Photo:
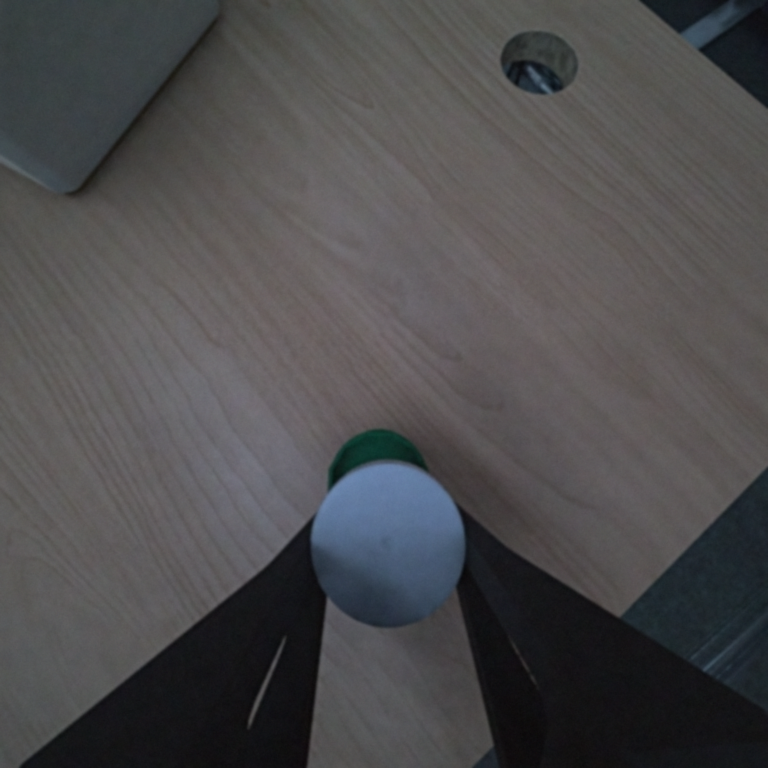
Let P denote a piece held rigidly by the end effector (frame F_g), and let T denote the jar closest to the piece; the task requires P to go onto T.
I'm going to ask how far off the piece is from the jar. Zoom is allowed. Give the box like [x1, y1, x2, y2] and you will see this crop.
[280, 420, 560, 700]
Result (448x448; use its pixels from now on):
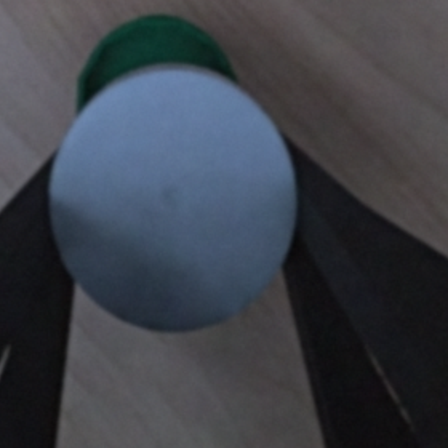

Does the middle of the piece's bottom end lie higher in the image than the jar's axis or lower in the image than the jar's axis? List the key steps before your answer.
Leading end at (172, 180), jar at (157, 101)
Gap along the axis ≈ 14.6 mm
Pushed straight on, it lands at (171, 159)
Its miss has a component of 58.6 px toward the bottom of the picture
Scale that way ≈ 4.98 px/mm
Offset = 58.6 / 4.98 = 11.8 mm
Final answer: Lower

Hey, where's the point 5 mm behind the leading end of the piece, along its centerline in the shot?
(172, 188)

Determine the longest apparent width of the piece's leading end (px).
242 px

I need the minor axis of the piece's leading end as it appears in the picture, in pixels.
227 px

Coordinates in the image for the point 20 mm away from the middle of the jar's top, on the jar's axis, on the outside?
(156, 117)

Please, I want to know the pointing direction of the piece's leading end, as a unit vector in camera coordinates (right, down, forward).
[0.00, 0.16, 0.99]

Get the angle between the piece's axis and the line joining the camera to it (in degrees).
15°

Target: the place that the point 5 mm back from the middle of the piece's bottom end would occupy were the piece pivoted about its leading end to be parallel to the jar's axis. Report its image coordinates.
(173, 188)

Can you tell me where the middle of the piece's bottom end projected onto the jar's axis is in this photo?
(156, 112)
